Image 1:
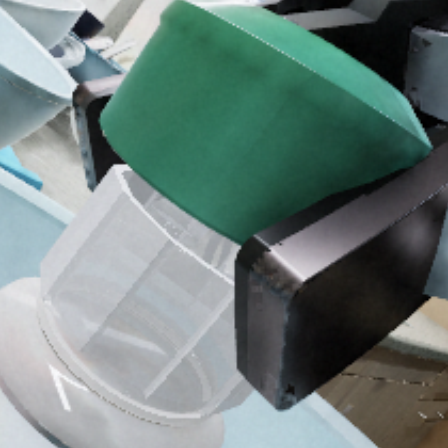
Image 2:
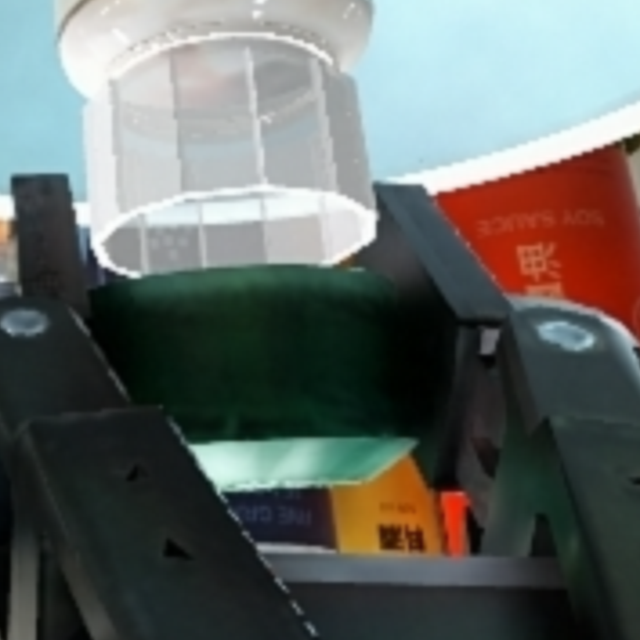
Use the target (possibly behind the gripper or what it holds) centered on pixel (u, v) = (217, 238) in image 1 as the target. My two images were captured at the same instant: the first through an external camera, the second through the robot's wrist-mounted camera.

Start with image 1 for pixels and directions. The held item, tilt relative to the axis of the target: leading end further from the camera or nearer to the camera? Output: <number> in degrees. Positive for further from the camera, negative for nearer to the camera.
6
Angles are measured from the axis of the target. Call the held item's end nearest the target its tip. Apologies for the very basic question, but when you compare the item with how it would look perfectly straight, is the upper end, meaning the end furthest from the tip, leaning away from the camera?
No
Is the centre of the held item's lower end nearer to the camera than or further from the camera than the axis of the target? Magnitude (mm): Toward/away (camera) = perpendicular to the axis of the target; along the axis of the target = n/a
Nearer, 0.8 mm
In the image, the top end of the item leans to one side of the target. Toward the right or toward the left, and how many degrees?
Toward the left, 3°
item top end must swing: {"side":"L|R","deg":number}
{"side":"R","deg":3}
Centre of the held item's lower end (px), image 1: (226, 194)
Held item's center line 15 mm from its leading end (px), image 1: (286, 102)
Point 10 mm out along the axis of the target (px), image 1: (260, 181)
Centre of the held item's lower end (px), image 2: (222, 293)
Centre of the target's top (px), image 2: (232, 240)
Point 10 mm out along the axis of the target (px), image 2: (241, 320)
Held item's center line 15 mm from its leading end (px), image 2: (235, 418)
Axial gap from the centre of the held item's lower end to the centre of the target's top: 5.9 mm
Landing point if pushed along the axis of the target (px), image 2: (217, 247)
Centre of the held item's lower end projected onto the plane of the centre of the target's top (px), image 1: (201, 227)
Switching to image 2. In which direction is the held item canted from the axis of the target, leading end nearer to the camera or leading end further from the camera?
Nearer
